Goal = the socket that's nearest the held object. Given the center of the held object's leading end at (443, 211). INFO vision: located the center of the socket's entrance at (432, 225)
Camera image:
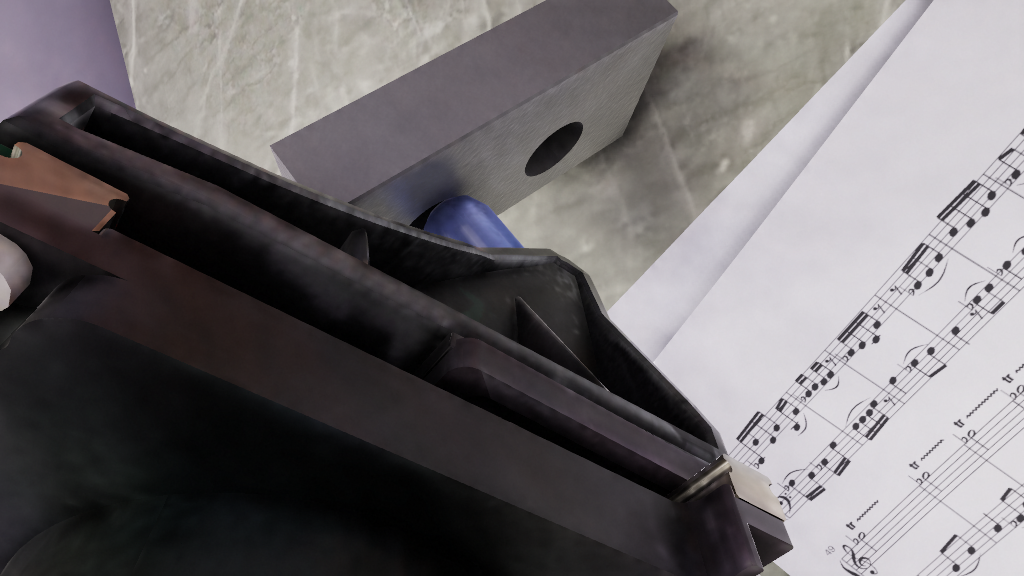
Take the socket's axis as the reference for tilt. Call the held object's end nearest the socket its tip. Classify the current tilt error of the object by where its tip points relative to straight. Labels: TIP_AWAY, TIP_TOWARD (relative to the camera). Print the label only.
TIP_AWAY
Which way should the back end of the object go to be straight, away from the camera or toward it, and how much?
Away from the camera, 3 degrees.
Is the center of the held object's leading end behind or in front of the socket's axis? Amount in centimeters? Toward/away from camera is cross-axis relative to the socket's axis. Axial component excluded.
0.5 cm in front
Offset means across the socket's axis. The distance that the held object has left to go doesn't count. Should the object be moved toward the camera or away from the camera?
away from the camera
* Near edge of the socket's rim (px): (421, 213)
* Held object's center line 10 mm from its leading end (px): (464, 237)
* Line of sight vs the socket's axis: 68°
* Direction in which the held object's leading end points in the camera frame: [-0.62, -0.74, 0.28]
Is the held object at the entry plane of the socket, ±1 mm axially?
Yes
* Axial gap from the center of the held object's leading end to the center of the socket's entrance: 0.1 cm
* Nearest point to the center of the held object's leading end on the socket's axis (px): (433, 227)
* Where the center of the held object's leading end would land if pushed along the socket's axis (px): (442, 209)
